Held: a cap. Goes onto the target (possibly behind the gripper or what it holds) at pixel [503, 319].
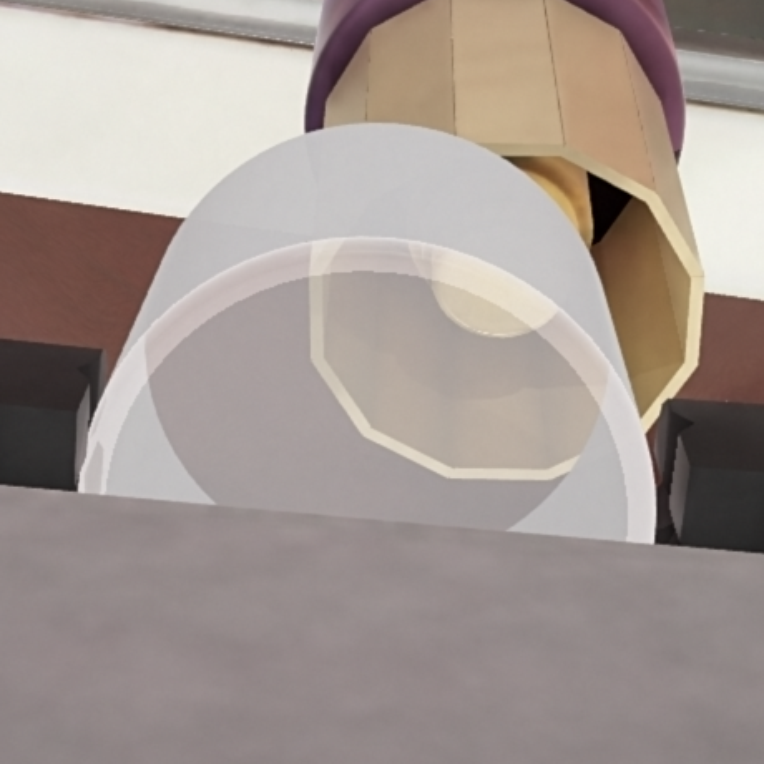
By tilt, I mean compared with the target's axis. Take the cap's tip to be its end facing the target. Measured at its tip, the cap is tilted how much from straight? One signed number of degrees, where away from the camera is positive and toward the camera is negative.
+14°

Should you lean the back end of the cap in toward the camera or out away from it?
away

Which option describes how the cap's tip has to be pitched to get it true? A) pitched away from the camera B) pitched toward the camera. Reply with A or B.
B

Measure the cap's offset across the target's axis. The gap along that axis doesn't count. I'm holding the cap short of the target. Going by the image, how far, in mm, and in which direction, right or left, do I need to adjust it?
13.5 mm, right

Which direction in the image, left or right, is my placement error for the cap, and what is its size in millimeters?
Left, 13.5 mm
